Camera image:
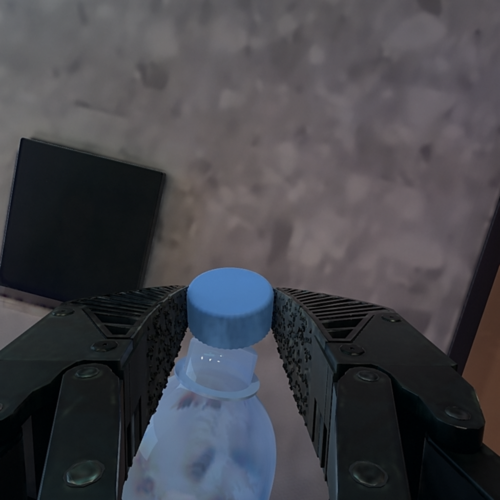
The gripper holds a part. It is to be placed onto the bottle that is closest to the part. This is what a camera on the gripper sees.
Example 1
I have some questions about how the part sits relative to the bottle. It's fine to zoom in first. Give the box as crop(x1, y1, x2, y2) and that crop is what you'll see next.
crop(150, 260, 310, 420)
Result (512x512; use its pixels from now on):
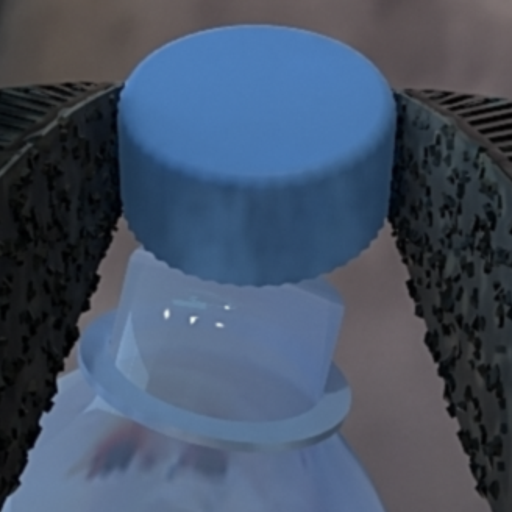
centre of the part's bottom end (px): (256, 194)
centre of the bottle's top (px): (237, 282)
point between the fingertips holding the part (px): (257, 142)
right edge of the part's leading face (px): (389, 207)
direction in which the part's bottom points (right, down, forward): [-0.04, 0.87, 0.48]
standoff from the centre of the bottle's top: 1.06 cm
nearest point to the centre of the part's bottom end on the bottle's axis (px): (258, 196)
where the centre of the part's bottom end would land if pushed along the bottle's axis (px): (235, 280)
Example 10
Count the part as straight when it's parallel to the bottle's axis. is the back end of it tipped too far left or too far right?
left
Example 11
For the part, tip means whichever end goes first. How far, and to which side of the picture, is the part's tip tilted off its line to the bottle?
10° to the right
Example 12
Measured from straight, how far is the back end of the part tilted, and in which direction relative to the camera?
21°, toward the camera
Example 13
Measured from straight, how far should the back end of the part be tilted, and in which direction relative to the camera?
21°, away from the camera
